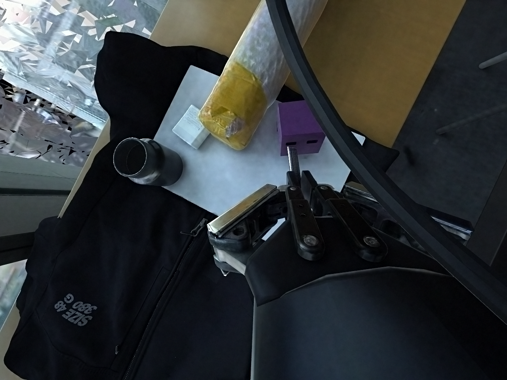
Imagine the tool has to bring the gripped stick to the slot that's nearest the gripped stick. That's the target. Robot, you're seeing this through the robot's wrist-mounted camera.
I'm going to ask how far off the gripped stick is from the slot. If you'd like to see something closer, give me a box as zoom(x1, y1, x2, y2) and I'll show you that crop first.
zoom(240, 110, 340, 210)
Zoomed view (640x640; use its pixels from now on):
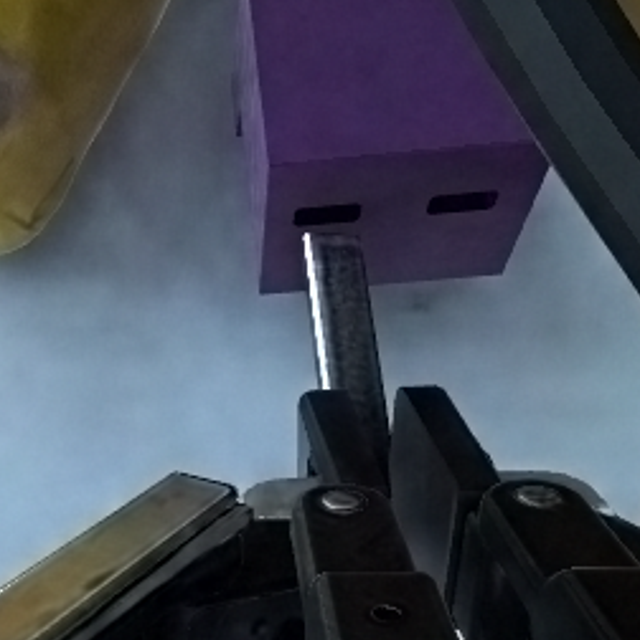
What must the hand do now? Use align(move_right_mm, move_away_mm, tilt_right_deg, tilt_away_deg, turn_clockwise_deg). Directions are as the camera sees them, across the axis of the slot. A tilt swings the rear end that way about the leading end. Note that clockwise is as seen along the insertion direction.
align(0.1, 0.1, 0, 1, -13)
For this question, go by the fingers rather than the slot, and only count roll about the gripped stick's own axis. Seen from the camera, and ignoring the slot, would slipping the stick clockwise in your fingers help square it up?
No
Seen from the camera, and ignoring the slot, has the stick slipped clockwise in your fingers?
Yes
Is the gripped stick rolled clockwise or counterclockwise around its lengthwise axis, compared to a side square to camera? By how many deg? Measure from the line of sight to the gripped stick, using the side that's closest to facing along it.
23 deg clockwise
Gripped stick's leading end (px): x=329, y=237
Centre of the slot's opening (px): x=327, y=215
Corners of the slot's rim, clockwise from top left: x=294, y=209, x=362, y=202, x=359, y=221, x=292, y=227
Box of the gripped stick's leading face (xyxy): [297, 229, 361, 246]
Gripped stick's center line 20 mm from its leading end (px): x=342, y=332
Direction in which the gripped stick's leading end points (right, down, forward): [-0.02, -0.92, 0.38]
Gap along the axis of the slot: 5.1 mm
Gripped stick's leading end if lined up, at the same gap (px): x=330, y=238
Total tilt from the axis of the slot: 1 deg
